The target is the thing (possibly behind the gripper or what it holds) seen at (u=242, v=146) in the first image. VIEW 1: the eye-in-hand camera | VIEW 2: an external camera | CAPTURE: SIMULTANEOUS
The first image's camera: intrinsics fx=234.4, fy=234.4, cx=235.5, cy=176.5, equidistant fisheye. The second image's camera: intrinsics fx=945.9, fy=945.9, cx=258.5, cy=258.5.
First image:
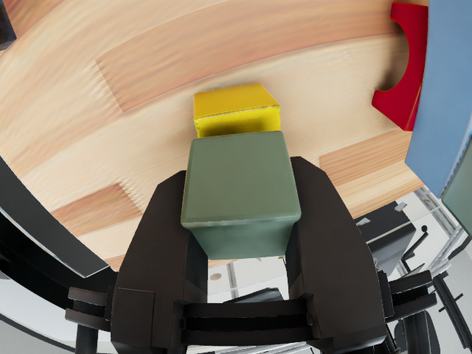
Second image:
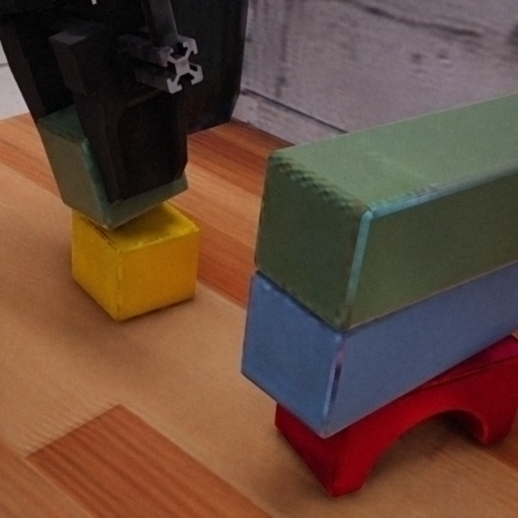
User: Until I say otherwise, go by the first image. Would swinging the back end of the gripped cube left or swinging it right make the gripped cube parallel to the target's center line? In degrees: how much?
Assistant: right, 11 degrees
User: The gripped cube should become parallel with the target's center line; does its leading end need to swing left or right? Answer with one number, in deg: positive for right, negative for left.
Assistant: -11
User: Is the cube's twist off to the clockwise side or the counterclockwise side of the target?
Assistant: counterclockwise
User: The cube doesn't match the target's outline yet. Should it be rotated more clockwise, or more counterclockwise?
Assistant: It should be rotated more clockwise.
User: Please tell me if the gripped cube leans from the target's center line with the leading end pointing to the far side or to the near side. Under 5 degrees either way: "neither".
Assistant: near side
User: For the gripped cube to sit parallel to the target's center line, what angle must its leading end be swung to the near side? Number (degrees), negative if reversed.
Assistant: -12
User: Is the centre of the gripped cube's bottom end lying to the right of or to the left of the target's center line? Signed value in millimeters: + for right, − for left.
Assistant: -2.1
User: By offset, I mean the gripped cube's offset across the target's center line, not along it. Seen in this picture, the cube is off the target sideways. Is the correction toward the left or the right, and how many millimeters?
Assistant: Toward the right, 2.1 mm
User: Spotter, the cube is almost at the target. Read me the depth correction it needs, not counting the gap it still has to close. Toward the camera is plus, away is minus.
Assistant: +2.3 mm
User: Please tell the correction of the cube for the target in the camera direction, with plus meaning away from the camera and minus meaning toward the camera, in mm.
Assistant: -2.3 mm
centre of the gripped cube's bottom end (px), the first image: (241, 163)
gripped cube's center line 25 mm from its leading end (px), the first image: (243, 230)
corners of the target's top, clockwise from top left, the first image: (192, 117), (281, 103), (281, 171), (208, 184)
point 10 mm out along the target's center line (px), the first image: (247, 162)
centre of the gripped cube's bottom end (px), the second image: (126, 197)
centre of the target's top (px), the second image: (135, 216)
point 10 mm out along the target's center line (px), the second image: (136, 187)
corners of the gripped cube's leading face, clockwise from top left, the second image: (62, 205), (141, 166), (192, 189), (109, 233)
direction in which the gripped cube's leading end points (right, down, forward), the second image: [0.18, 0.83, 0.52]
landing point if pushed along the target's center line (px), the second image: (125, 215)
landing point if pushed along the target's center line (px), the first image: (238, 153)
